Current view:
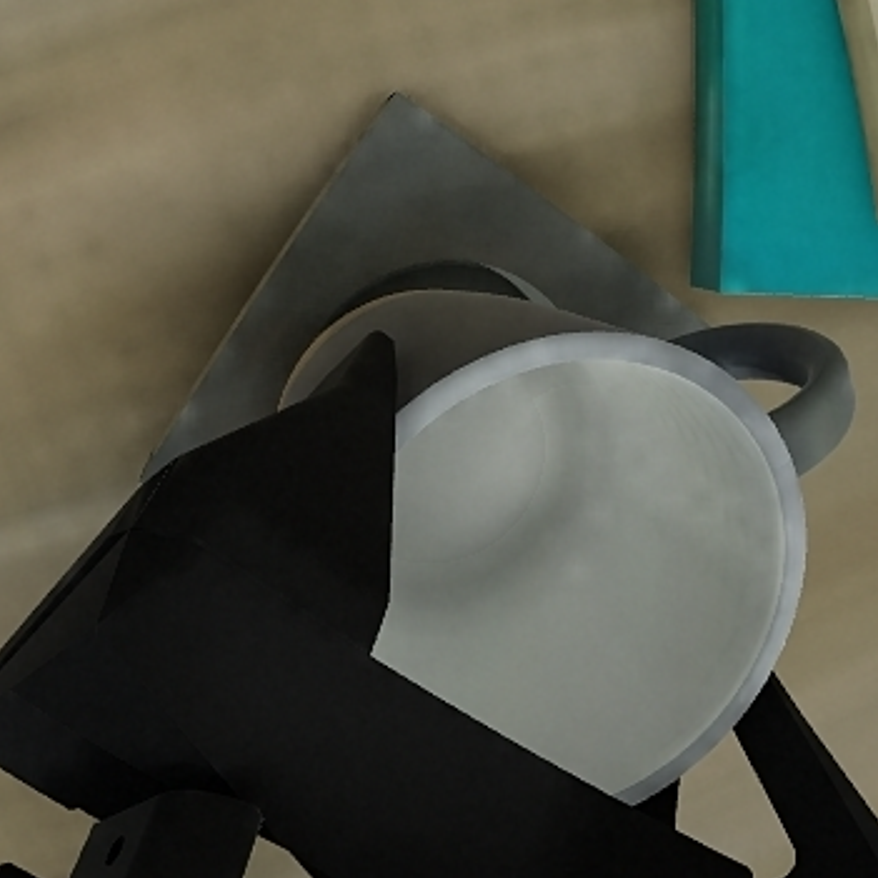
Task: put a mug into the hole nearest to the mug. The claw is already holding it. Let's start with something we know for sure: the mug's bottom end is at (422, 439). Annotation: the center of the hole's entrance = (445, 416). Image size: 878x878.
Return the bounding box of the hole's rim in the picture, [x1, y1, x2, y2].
[290, 260, 589, 560]
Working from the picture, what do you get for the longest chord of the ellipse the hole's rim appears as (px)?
309 px
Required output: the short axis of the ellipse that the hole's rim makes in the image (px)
288 px
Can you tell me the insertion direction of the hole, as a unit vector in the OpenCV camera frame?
[-0.14, -0.17, 0.98]
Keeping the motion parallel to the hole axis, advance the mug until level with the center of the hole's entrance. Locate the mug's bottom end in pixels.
(418, 433)
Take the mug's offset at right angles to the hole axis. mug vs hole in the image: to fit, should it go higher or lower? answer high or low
high
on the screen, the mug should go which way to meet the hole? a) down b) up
b
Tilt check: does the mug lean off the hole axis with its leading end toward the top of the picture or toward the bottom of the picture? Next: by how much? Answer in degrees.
down, 0.5°
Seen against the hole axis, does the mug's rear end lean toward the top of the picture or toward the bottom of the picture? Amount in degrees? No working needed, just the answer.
up, 0.5°
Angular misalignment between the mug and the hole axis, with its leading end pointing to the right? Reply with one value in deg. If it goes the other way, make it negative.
-1.3
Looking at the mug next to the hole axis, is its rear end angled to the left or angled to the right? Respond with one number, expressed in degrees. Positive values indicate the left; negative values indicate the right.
-1.3
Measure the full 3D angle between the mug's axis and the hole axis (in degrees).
1.4°
